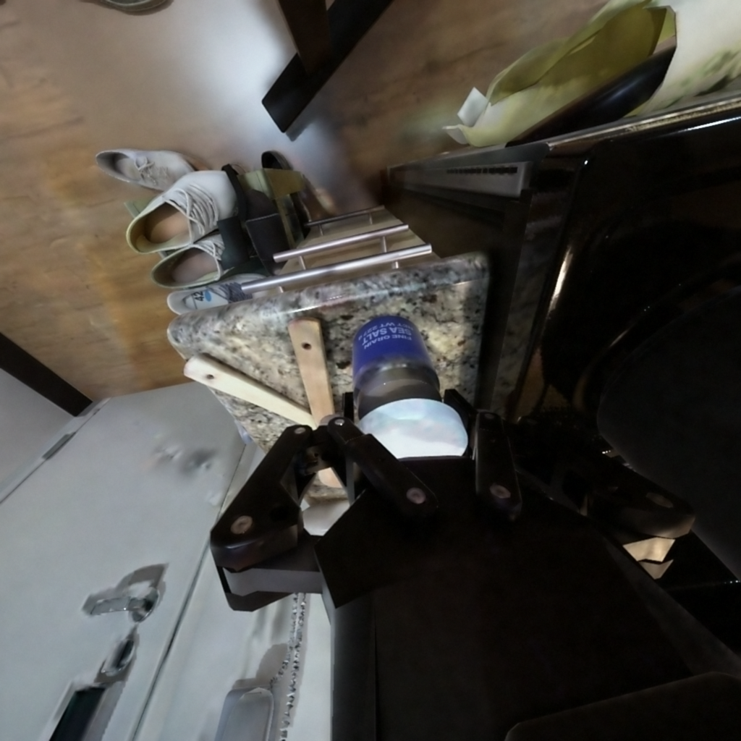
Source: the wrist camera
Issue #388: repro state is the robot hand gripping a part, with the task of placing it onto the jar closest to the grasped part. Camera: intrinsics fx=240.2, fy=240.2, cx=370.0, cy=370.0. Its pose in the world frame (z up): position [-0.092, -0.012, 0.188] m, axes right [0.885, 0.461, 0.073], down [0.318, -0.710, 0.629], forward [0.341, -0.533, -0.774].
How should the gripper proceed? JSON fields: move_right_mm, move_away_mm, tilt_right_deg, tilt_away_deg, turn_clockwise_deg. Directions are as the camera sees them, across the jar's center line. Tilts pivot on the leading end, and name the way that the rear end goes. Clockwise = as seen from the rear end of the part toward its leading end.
{"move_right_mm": -0.4, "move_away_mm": 3.8, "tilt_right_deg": 0, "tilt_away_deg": -1, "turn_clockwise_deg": 0}

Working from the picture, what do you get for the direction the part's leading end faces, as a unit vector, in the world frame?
[0.00, 0.02, -1.00]

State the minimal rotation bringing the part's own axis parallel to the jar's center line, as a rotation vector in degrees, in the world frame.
[-1, 0, 0]

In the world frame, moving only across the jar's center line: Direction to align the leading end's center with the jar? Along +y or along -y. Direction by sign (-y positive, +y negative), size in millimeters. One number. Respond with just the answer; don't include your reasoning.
3.2

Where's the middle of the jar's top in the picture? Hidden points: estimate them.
[400, 411]

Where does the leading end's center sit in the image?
[406, 436]

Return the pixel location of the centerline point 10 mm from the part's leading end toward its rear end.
[409, 451]

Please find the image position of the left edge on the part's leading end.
[353, 446]

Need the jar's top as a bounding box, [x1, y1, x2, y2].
[357, 379, 443, 437]

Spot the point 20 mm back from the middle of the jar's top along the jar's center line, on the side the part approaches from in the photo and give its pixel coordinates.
[405, 436]

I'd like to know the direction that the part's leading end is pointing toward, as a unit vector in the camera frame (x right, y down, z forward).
[-0.07, -0.64, 0.76]

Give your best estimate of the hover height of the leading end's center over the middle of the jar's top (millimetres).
22.7

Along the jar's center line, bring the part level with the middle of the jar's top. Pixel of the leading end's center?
[400, 407]

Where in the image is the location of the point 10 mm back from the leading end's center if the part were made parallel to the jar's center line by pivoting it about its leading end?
[409, 450]
